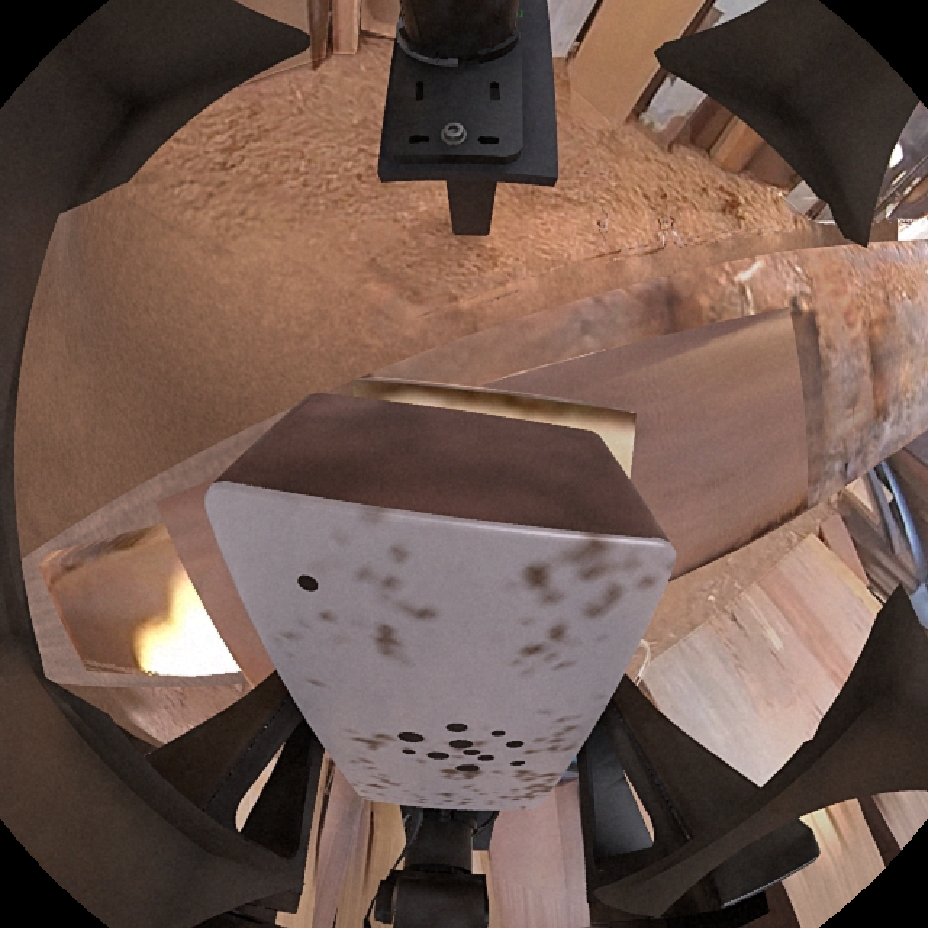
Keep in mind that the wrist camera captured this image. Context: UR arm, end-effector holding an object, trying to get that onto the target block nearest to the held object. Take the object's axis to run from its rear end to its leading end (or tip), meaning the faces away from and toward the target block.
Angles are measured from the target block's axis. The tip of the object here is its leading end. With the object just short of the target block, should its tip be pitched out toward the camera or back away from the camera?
Back away from the camera
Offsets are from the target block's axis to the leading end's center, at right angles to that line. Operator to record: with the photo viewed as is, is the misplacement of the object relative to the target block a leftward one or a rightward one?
Leftward
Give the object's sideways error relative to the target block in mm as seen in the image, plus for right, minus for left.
-12.9 mm
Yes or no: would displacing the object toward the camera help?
No
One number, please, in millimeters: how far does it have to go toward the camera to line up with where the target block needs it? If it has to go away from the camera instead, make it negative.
-8.6 mm
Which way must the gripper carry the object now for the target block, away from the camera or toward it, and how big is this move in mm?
Away from the camera, 8.6 mm.
